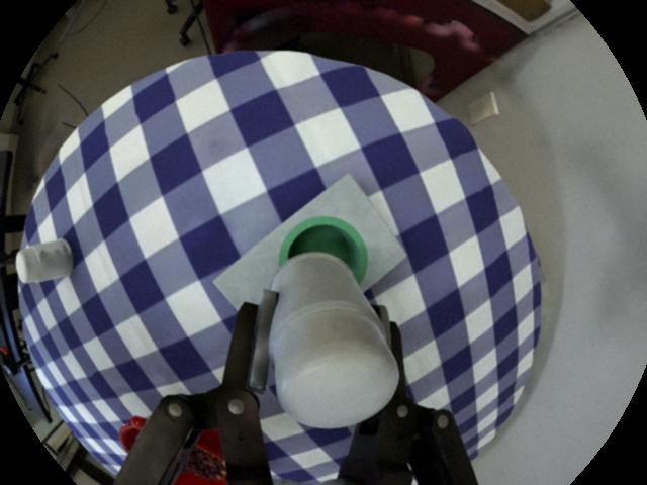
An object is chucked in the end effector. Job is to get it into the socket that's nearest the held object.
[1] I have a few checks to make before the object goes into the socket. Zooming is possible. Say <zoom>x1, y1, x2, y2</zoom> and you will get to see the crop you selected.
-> <zoom>180, 150, 440, 410</zoom>
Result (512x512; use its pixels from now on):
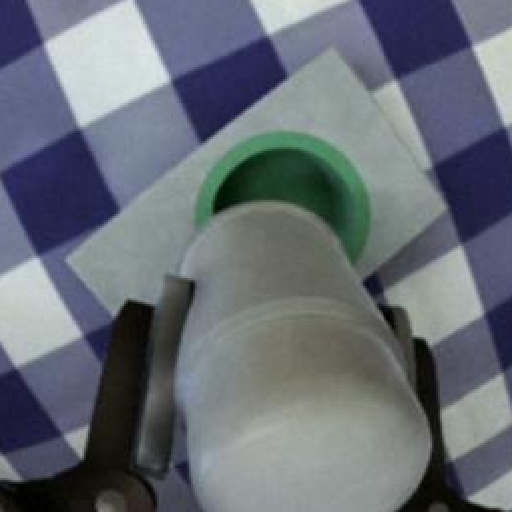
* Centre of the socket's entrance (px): (284, 220)
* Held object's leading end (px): (263, 286)
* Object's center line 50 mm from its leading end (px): (297, 408)
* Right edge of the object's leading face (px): (349, 281)
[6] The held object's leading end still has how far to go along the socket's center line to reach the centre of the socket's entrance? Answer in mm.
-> Hard to tell when looking along the axis: probably 23 to 38 mm. A side view would settle it.
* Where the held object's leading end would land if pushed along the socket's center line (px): (255, 257)
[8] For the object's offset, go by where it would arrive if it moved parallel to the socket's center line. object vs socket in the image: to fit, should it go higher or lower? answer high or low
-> high
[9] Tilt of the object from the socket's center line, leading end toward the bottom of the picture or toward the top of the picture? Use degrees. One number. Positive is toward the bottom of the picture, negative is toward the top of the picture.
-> -6
